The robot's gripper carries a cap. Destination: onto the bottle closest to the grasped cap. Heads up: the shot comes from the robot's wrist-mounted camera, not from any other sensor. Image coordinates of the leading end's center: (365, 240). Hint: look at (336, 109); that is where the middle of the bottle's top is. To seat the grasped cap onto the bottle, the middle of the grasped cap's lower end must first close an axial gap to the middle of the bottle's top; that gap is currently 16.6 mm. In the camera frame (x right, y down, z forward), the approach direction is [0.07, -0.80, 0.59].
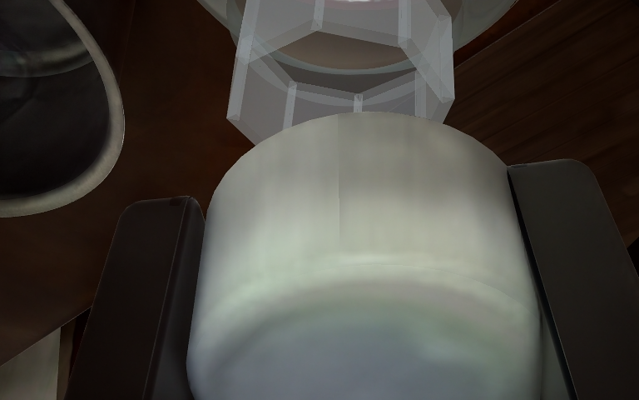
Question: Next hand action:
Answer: Swing the cap's rear end 3 deg left and 11 deg away from the camera, pivoting on its leading end. Shift the cap 4 mm left. Then slide it straight on.
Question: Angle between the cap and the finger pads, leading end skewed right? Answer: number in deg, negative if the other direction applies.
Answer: 0
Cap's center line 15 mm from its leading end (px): (372, 374)
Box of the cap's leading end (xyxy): [206, 109, 527, 338]
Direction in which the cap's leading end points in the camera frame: [0.01, -0.67, 0.74]
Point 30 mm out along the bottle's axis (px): (314, 372)
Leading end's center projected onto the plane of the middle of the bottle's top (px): (371, 110)
